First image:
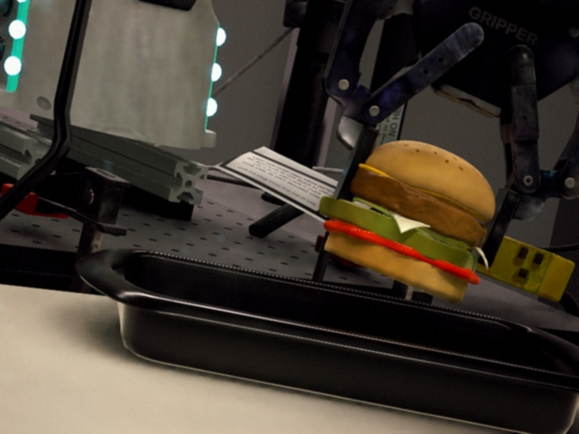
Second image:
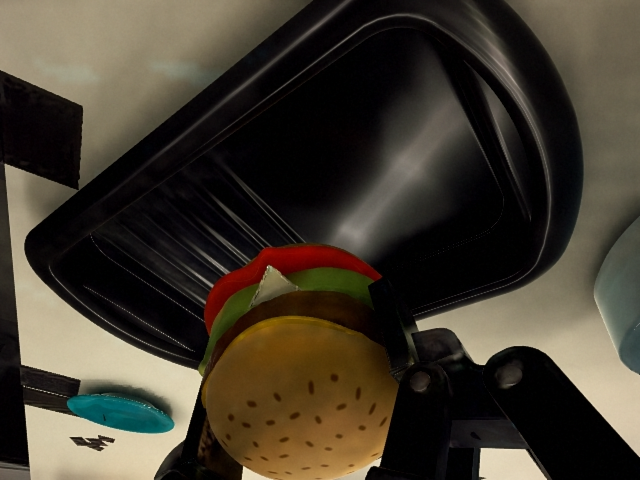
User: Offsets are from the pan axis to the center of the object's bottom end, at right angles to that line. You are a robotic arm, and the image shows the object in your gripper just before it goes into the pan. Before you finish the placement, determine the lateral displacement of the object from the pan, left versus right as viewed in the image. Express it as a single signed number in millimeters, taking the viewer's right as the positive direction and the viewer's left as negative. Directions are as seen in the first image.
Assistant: +15.4 mm
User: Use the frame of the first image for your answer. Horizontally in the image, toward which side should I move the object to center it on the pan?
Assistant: The left.
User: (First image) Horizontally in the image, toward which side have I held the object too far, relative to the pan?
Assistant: The right.
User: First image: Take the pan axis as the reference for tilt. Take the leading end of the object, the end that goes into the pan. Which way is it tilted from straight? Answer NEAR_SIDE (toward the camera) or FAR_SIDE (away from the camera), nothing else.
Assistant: NEAR_SIDE
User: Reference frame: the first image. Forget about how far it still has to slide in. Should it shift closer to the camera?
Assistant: No
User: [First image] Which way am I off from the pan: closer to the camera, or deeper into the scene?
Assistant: Closer to the camera.
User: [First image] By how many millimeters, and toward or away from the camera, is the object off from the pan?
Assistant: 8.2 mm toward the camera.
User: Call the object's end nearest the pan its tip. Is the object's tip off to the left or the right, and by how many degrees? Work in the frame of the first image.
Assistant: The left, 10°
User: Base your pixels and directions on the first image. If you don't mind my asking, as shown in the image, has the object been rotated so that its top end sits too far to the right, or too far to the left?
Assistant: Its top end sits 10° too far to the right.
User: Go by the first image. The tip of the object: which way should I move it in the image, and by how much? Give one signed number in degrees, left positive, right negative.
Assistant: -10°
